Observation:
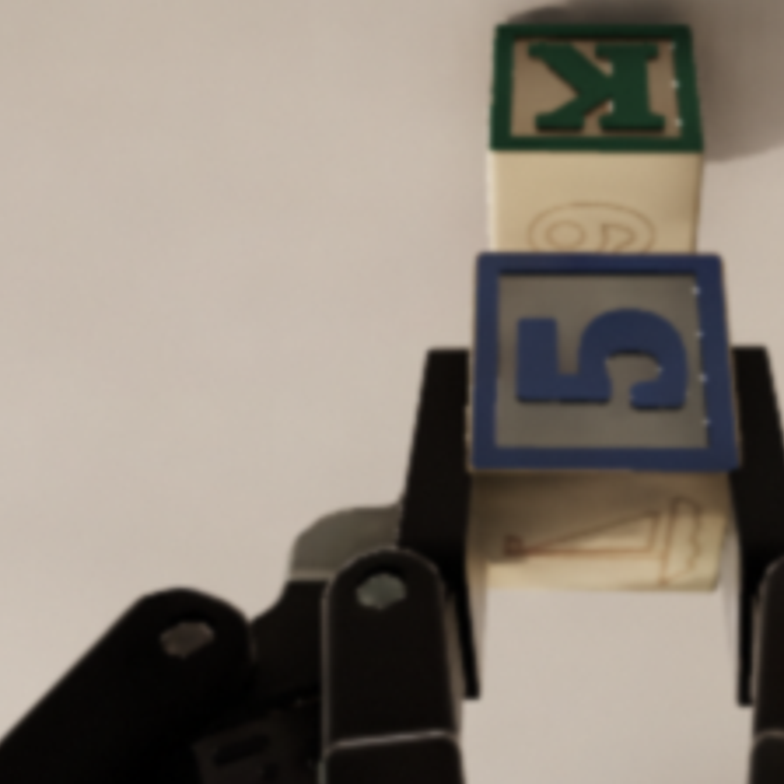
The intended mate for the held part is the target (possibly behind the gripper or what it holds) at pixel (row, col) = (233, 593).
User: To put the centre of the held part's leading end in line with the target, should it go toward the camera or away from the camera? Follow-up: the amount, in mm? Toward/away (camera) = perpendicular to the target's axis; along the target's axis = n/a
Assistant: away, 7.1 mm
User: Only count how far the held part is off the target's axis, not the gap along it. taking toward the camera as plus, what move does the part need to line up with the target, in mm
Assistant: -7.1 mm
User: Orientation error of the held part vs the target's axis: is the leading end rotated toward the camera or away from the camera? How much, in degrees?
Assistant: toward, 10°
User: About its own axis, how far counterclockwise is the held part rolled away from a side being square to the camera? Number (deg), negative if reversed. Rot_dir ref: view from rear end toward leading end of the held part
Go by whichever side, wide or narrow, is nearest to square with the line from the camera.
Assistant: -2
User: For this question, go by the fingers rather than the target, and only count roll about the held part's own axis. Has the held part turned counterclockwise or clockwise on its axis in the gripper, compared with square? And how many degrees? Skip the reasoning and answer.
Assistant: clockwise, 2°
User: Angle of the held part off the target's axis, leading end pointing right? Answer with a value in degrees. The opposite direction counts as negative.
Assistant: 0
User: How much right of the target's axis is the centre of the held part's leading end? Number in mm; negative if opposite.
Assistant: -0.1
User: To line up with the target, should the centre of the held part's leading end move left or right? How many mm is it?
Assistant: right, 0.1 mm
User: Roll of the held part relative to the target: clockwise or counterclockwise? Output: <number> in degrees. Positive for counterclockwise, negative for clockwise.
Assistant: 0
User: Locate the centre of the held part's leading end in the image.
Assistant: [595, 320]
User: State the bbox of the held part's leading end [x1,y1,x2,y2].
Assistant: [473, 249, 723, 384]
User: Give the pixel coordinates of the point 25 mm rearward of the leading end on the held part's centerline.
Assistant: [599, 502]
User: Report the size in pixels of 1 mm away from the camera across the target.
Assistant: 5.1
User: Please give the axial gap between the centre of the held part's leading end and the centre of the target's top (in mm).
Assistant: 23.4 mm
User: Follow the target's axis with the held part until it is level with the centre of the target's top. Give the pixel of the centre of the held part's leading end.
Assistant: [591, 196]
